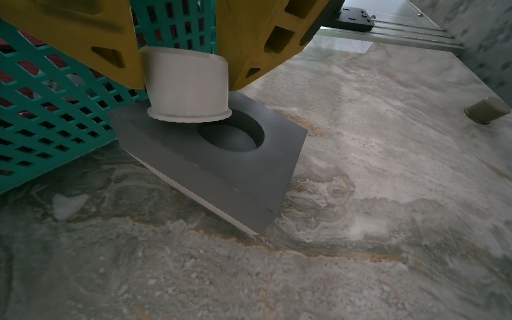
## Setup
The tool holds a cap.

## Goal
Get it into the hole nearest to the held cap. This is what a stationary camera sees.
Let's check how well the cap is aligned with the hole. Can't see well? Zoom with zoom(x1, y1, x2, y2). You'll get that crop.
zoom(10, 0, 310, 300)
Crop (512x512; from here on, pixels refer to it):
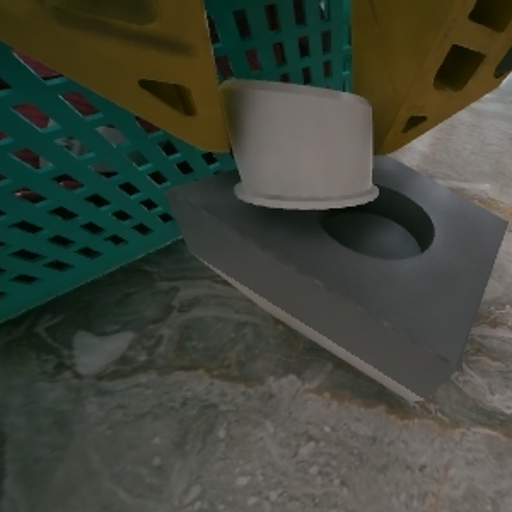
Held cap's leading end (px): (313, 191)
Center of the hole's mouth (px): (379, 216)
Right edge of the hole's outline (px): (434, 228)
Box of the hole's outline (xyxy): [315, 182, 434, 259]
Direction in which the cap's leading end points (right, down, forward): [-0.08, 0.87, 0.48]
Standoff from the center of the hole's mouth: 6.5 mm
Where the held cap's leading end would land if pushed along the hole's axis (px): (312, 212)
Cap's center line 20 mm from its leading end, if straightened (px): (316, 105)
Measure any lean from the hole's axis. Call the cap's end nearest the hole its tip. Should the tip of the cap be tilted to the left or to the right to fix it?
The tip should be tilted to the left.
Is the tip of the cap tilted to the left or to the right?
The tip is tilted to the right.
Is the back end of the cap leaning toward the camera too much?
No
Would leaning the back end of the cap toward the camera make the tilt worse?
No
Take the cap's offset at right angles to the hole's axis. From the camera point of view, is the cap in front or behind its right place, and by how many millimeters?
In front, 4.8 mm
